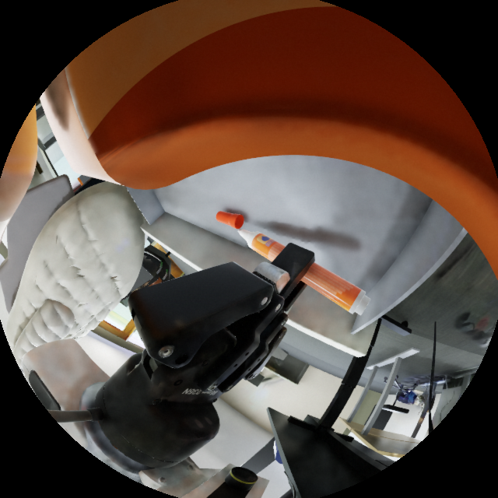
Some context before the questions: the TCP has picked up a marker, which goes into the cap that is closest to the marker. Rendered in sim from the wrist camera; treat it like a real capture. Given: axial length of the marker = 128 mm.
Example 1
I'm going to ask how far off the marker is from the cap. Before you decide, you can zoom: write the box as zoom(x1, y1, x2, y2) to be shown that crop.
zoom(200, 170, 300, 270)
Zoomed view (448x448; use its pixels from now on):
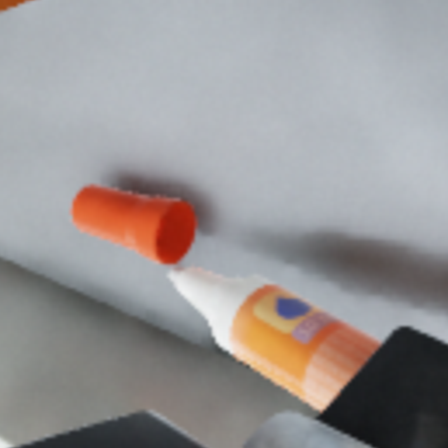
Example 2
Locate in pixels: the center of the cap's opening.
(175, 233)
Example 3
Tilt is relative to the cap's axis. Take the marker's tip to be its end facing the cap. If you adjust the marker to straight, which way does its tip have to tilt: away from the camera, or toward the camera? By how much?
Toward the camera, 12 degrees
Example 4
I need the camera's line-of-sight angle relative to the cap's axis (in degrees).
53
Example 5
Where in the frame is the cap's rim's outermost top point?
(184, 204)
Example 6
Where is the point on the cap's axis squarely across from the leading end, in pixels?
(179, 234)
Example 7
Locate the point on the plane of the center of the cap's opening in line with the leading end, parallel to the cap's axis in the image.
(169, 270)
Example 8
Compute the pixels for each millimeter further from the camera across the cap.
2.8
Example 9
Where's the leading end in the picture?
(173, 271)
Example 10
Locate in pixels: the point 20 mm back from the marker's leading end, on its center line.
(232, 306)
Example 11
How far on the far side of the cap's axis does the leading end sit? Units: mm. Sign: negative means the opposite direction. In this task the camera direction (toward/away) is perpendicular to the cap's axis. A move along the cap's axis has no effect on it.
2.1
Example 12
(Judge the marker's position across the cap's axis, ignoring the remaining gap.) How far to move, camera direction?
2.1 mm toward the camera.
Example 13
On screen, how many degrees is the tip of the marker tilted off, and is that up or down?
8°, up
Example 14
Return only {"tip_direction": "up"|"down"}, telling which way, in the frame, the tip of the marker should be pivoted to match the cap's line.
{"tip_direction": "down"}
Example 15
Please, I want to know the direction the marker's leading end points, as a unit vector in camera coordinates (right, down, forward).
[-0.63, -0.42, 0.65]
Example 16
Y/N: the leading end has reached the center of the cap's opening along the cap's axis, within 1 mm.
yes
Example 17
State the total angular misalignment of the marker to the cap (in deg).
14
